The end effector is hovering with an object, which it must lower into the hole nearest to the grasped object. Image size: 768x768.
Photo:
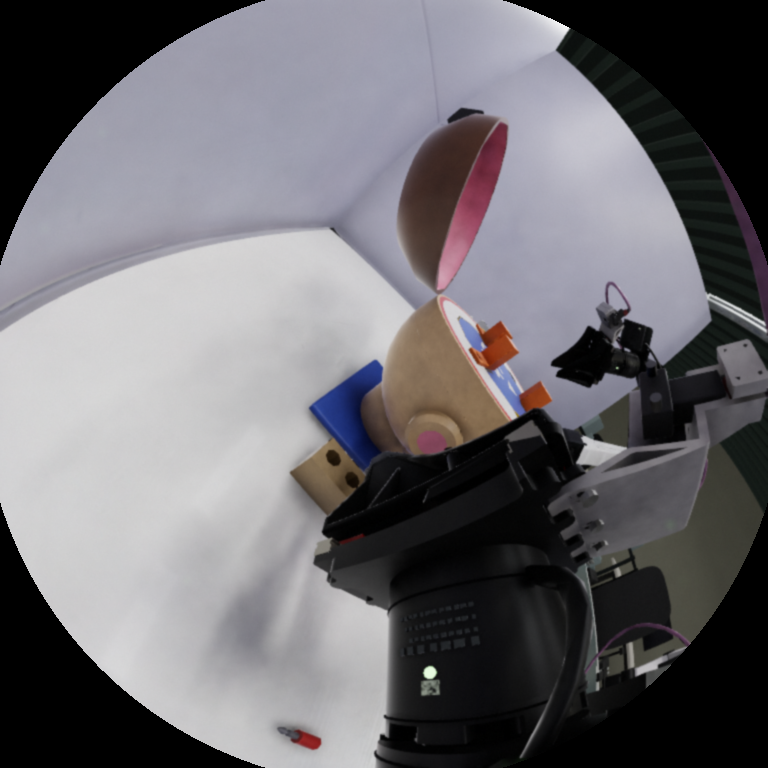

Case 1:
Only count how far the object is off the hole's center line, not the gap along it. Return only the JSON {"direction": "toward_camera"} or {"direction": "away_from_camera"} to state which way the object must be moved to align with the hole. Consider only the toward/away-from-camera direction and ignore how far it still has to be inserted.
{"direction": "away_from_camera"}
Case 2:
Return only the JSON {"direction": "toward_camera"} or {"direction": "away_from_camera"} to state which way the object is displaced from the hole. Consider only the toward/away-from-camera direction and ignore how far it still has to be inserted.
{"direction": "toward_camera"}
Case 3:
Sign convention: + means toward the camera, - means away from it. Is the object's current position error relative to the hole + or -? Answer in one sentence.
The error is +.
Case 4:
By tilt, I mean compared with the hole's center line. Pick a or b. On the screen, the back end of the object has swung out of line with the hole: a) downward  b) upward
a
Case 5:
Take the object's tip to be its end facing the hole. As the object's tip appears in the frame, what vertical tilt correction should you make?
Tip tilted down
